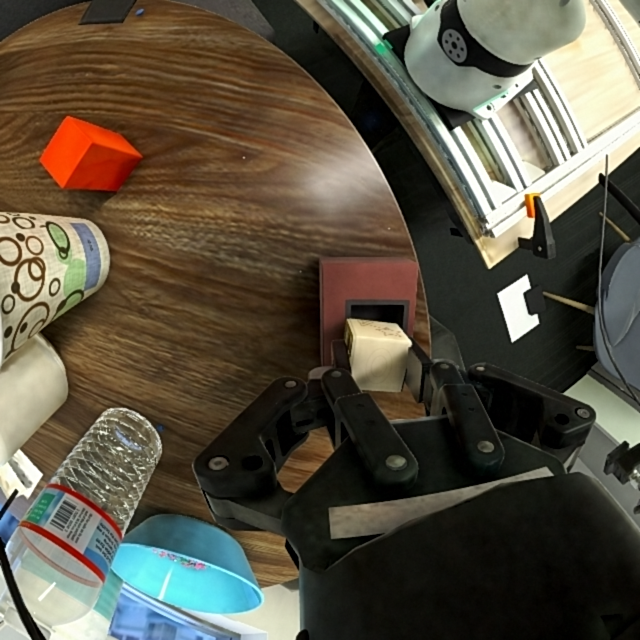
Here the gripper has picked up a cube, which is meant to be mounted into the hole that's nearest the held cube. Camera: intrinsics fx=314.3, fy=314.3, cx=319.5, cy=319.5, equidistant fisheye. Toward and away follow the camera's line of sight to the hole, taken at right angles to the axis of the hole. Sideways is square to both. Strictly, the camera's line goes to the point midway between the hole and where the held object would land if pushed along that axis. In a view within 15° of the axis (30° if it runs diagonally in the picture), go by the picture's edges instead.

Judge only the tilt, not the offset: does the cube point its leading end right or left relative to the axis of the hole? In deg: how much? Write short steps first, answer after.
Leading end at (368, 344)
20 mm back along its center line: (375, 359)
If it were straight, that would be at (376, 358)
The difference has a component of 1.2 px left
At about 1.88 px/mm, that's 1.2 / 1.88 = 0.6 mm
Its rear end leans asin(0.6 / 20) = 2° that way, so its leading end points right
Answer: 2° right

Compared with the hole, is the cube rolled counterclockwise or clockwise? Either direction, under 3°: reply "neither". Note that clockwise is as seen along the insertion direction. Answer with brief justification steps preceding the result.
Across its leading end, its midline runs from (343, 342) to (393, 345)
Matched to the hole, that would run from (342, 344) to (393, 343)
So it's rolled about 6° clockwise
Answer: clockwise

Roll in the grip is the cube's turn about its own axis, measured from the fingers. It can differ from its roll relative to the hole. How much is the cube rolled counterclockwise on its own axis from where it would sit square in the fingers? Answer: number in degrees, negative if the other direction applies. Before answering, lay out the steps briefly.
Across its leading end, its midline runs from (343, 342) to (393, 345)
Square in the fingers, that would run from (342, 345) to (393, 342)
So it's rolled about 8° clockwise
Answer: -8

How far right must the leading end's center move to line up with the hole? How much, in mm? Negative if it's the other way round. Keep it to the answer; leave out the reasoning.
8.2

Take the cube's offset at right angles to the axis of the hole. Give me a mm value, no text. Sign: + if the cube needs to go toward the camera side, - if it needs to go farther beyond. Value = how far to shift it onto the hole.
4.2

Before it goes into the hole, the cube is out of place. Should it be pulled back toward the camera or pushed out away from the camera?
Pulled back

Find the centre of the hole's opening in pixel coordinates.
(377, 330)

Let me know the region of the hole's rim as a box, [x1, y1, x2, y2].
[349, 303, 404, 356]

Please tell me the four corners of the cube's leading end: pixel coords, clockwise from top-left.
(346, 317), (398, 321), (389, 368), (339, 365)

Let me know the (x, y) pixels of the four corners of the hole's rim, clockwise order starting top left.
(350, 304), (404, 303), (400, 353), (349, 356)

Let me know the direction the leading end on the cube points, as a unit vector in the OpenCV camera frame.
[-0.03, -0.33, 0.94]

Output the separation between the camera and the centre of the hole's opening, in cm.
18.6 cm

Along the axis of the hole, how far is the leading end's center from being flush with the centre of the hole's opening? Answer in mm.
1.9 mm

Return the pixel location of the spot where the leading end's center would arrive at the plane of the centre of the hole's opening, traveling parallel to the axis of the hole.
(368, 342)

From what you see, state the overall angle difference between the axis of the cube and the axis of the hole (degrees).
2
